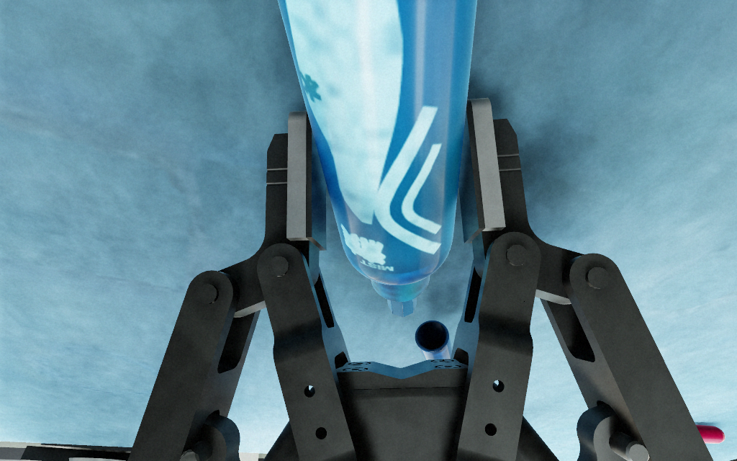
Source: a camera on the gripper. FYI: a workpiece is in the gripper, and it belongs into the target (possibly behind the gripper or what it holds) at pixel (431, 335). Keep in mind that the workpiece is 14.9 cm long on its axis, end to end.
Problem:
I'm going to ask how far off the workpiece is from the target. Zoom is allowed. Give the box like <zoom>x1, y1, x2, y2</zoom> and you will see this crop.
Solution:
<zoom>330, 240, 480, 390</zoom>
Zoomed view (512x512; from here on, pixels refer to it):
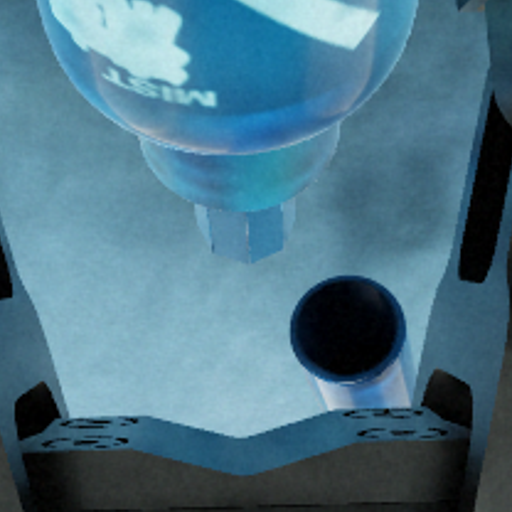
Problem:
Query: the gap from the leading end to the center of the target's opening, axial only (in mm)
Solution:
30.9 mm
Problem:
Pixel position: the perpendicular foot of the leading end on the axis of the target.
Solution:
[312, 227]
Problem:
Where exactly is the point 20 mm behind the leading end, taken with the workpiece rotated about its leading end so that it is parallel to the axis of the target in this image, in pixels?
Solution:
[214, 142]
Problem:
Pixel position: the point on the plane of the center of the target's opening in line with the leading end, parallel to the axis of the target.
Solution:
[286, 317]
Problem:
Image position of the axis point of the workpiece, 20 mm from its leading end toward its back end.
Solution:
[239, 142]
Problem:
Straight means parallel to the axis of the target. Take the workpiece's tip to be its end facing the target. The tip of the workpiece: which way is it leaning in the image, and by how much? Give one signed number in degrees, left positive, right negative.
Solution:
9°
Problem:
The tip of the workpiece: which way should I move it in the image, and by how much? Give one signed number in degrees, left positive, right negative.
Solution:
-9°
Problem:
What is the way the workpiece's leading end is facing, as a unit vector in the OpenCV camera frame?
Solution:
[0.11, 0.63, 0.77]
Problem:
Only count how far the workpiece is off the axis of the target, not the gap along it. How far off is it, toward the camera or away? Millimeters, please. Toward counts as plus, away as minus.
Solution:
-4.8 mm
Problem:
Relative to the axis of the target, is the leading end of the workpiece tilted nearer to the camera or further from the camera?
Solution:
further
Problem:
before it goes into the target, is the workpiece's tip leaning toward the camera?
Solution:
no
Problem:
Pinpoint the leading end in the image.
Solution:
[246, 219]
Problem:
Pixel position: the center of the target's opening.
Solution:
[346, 326]
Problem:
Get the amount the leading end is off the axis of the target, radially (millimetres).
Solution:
9.4 mm
